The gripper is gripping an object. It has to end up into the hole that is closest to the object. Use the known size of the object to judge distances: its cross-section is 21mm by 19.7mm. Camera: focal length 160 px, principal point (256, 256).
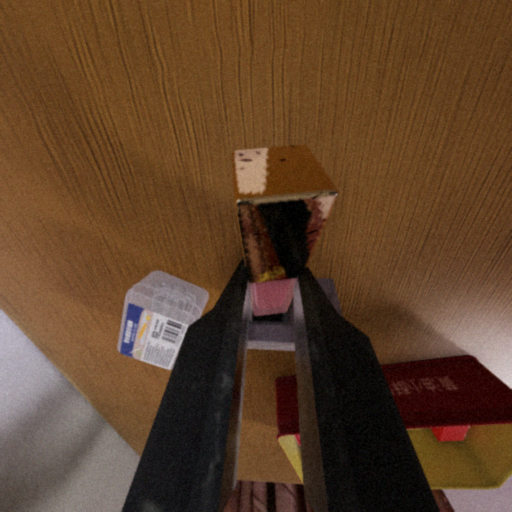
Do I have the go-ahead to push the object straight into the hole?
Not yet. Turn the object 9 deg clockwise, as seen from its tail end. Then slide it straight in.
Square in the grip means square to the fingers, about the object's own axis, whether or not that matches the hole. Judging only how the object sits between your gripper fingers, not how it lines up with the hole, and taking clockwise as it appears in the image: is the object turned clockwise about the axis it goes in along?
No
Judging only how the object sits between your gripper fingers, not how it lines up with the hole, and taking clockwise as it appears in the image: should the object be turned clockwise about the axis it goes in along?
Yes
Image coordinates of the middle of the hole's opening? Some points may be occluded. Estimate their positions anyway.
(268, 301)
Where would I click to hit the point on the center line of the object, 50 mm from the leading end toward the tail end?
(271, 250)
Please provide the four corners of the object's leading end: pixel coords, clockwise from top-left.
(250, 284), (279, 280), (286, 312), (254, 316)
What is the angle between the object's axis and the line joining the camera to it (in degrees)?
20 deg
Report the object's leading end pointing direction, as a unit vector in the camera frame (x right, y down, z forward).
[0.03, 0.57, 0.82]
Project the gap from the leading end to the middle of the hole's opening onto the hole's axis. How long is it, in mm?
6.5 mm
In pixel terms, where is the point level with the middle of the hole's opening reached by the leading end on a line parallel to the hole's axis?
(267, 301)
